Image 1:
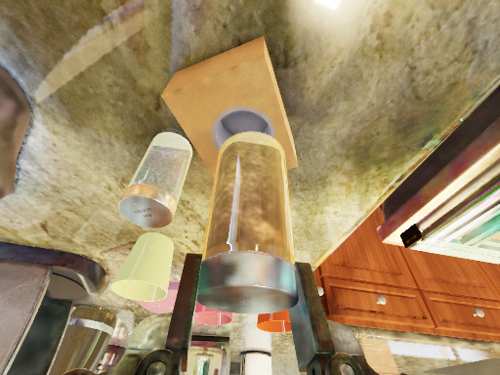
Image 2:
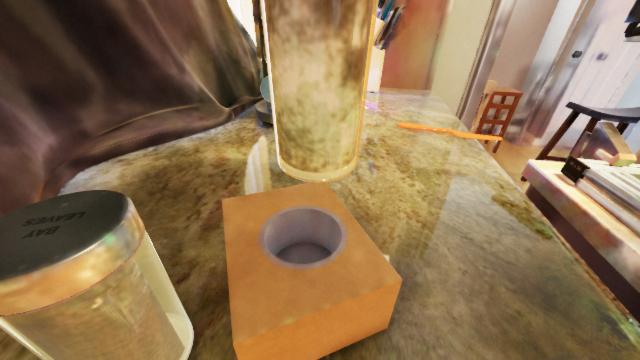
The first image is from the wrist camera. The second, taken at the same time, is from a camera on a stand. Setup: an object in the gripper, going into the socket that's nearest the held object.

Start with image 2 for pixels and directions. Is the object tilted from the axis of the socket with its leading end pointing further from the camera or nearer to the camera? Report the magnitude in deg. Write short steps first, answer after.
If it were straight, the object would be seen about 63° from end-on
It's seen about 58° from end-on
Its tail end leans 63 - 58 = 5° nearer to the camera, so its leading end points further from the camera
Answer: Further, 5°
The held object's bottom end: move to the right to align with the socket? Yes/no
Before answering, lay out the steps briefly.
Leading end at (317, 161), socket at (303, 232)
Gap along the axis ≈ 42.0 mm
Pushed straight in, it lands at (316, 219)
Its miss has a component of 13.2 px to the right
Scale that way ≈ 1.6 px/mm
Offset = 13.2 / 1.6 = 8.2 mm
Answer: No
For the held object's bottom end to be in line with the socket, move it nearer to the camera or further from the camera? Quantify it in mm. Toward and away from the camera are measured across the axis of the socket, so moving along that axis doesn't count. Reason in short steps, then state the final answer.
Image 2: leading end at (317, 161), socket at (303, 232)
Image 1: leading end at (251, 156), socket at (243, 136)
Let g be the gap along the axis, d the offset away from image 2's camera, and s the offset to the right in image 2
s ≈ 8.3 mm
In image 2 it looks 38.6 mm out along the axis: 0.72 g + 0.69 d - 0.03 s = 38.6
In image 1 it looks 12.3 mm out along the axis: 0.55 g - 0.83 d - 0.09 s = 12.3
Solving: g = 42.2 mm, d = 12.3 mm
Answer: Nearer, 12.3 mm
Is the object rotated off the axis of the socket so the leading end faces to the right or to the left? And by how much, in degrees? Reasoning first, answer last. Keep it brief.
Leading end at (317, 161)
50 mm back along its center line: (318, 62)
If it were straight, that would be at (319, 61)
The difference has a component of 0.8 px to the left
At about 2.27 px/mm, that's 0.8 / 2.27 = 0.4 mm
Its tail end leans asin(0.4 / 50) = 0° that way
Answer: 0°
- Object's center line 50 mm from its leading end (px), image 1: (249, 219)
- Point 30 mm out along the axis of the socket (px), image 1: (241, 159)
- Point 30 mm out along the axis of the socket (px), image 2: (302, 191)
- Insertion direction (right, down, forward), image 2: [-0.02, 0.85, 0.52]
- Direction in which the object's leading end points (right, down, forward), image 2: [-0.02, 0.81, 0.59]
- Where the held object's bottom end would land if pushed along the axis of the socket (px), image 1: (253, 123)
